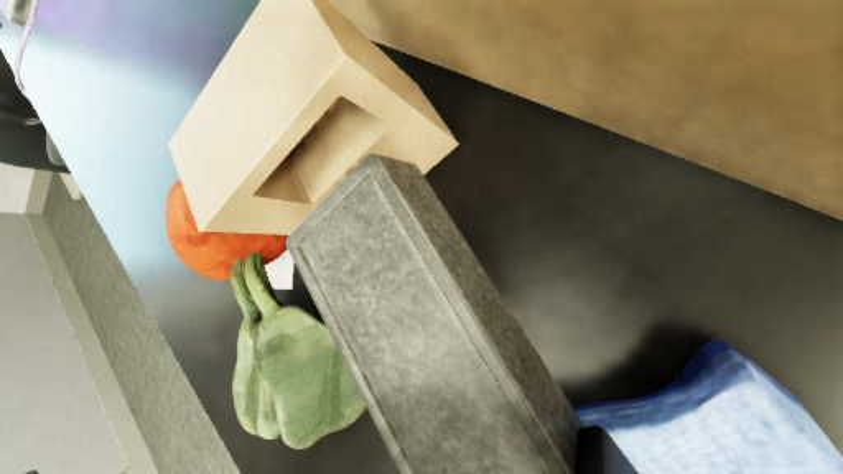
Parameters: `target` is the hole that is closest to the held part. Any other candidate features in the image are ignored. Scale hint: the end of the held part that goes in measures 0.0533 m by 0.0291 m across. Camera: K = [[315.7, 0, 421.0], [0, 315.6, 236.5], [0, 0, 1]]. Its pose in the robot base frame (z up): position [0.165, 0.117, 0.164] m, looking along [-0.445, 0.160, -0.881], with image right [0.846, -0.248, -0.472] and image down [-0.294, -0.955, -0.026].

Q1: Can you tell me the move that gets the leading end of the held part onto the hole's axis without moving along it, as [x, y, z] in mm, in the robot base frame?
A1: [-2.2, -0.7, -0.5]
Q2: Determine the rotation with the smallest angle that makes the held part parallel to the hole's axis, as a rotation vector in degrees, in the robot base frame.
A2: [-4, -1, 1]
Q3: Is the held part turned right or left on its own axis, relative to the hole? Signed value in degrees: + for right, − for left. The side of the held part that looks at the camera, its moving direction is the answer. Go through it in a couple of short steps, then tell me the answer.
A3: Across its leading end, its midline runs from [311, 237] to [395, 156]
Matched to the hole, that would run from [309, 237] to [398, 156]
So it's rolled about 3° left
Final answer: -3
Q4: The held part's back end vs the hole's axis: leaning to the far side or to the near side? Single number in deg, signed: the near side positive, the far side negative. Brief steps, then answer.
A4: If it were straight, the held part would be seen about 62° from end-on
It's seen about 66° from end-on
Its back end leans 66 - 62 = 4° to the far side, so its leading end points to the near side
Final answer: -4
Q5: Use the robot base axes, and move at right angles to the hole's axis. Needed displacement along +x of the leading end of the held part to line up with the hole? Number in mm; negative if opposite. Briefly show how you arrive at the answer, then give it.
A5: Move right ≈ -1.7 mm, along [0.81, 0.25, -0.53]
Move to the far side ≈ 1.6 mm, along [-0.51, -0.16, -0.85]
x: -1.7 × 0.81 + 1.6 × -0.51 = -2.2 mm
Final answer: -2.2
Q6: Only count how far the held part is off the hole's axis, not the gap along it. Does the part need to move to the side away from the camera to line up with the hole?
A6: Yes
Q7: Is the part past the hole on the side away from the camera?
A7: No
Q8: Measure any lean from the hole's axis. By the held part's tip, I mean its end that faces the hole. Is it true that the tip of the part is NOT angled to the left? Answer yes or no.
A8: no
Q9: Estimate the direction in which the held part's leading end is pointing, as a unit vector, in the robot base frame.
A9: [-0.28, 0.96, 0.08]
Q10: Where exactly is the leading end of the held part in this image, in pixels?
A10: [350, 200]
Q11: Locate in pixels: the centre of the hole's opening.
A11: [323, 159]
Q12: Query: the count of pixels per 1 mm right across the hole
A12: 2.5
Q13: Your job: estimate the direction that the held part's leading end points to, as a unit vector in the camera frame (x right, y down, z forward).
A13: [-0.51, -0.83, 0.21]
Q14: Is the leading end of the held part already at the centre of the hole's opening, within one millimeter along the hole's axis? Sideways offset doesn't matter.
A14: no
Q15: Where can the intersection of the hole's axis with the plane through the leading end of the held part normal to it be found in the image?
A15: [346, 204]
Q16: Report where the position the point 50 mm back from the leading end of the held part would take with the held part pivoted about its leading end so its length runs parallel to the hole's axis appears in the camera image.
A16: [412, 316]
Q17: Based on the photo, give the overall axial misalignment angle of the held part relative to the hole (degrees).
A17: 4 degrees
